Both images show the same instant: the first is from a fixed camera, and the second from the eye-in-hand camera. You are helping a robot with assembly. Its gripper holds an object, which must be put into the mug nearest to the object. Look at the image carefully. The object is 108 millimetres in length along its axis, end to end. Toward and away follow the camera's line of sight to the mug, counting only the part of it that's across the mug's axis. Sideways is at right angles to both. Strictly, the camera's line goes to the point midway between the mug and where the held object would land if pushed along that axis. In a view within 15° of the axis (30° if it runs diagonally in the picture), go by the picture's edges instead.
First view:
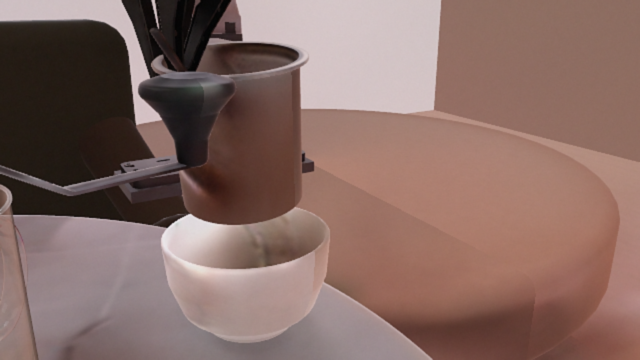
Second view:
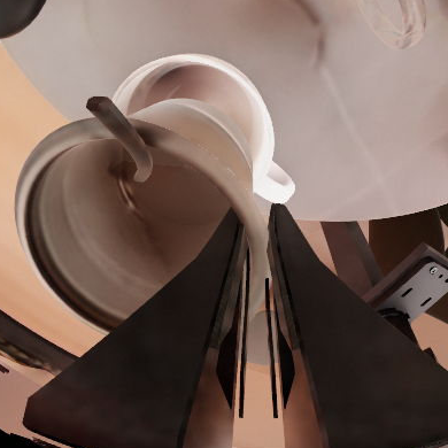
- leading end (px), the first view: (243, 196)
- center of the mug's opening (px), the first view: (246, 231)
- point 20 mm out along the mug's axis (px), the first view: (245, 201)
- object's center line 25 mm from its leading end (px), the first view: (240, 158)
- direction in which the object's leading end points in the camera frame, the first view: [0.02, 0.90, 0.43]
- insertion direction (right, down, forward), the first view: [0.00, 0.95, 0.32]
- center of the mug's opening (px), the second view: (186, 144)
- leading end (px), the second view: (184, 166)
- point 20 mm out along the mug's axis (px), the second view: (179, 159)
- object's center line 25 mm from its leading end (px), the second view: (173, 184)
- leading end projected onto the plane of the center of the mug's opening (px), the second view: (191, 149)
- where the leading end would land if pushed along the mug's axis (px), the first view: (245, 229)
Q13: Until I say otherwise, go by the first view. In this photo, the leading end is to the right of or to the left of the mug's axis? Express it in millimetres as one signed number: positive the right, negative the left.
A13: -0.8
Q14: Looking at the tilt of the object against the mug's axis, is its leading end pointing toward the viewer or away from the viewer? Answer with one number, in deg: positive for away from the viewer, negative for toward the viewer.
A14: +7
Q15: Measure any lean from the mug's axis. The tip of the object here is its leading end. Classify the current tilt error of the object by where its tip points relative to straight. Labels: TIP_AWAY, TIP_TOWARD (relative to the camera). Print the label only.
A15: TIP_AWAY
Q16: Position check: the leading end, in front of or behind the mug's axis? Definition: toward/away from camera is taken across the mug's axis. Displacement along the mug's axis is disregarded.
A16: behind
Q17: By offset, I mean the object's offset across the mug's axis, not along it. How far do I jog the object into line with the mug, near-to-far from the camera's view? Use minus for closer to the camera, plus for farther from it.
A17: -4.2 mm
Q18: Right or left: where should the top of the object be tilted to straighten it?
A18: right
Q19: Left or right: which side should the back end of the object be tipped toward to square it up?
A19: Right
